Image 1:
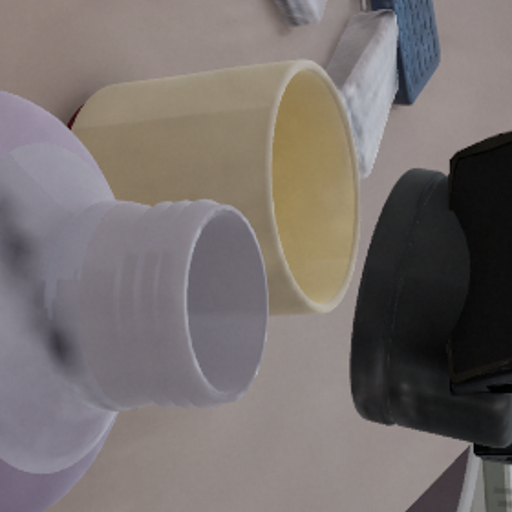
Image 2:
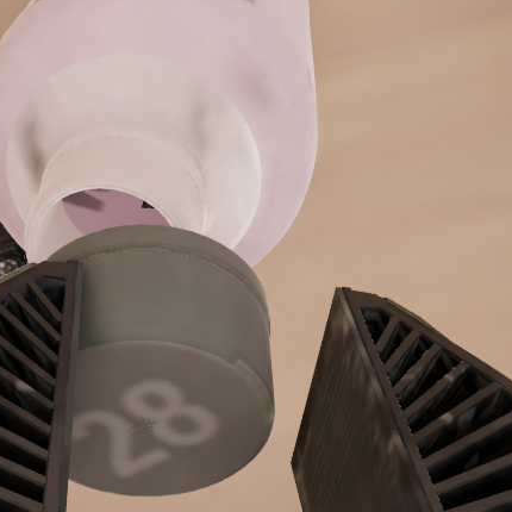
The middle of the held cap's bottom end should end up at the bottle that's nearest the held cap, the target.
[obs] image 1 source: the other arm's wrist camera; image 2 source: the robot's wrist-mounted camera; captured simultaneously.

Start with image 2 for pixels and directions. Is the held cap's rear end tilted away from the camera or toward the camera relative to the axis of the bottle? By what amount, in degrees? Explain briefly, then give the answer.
If it were straight, the held cap would be seen about 36° from end-on
It's seen about 46° from end-on
Its rear end leans 46 - 36 = 10° away from the camera, so its leading end points toward the camera
Final answer: Away, 10°
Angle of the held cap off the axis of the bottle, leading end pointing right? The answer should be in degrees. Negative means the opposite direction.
-9
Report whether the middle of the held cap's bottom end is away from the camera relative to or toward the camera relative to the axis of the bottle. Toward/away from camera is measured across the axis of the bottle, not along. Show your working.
Image 2: leading end at (145, 313), bottle at (106, 255)
Image 1: leading end at (389, 293), bottle at (229, 303)
Let g be the gap along the axis, d the offset away from image 2's camera, and s the offset to the right in image 2
s ≈ 7.1 mm
In image 2 it looks 5.5 mm out along the axis: 0.54 g + 0.84 d - 0.04 s = 5.5
In image 1 it looks 19.3 mm out along the axis: 0.9 g - 0.19 d + 0.39 s = 19.3
Solving: g = 17.5 mm, d = -4.3 mm
Final answer: Toward
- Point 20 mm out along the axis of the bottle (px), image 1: (389, 301)
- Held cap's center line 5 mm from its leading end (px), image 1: (430, 301)
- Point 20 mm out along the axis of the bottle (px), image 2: (80, 338)
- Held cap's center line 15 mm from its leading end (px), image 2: (143, 410)
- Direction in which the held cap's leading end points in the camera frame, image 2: [0.03, -0.61, 0.79]
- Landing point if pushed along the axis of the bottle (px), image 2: (161, 243)
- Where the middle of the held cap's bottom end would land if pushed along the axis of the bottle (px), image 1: (257, 295)
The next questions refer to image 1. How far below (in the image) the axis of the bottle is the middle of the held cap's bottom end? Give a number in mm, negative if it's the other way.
-0.9
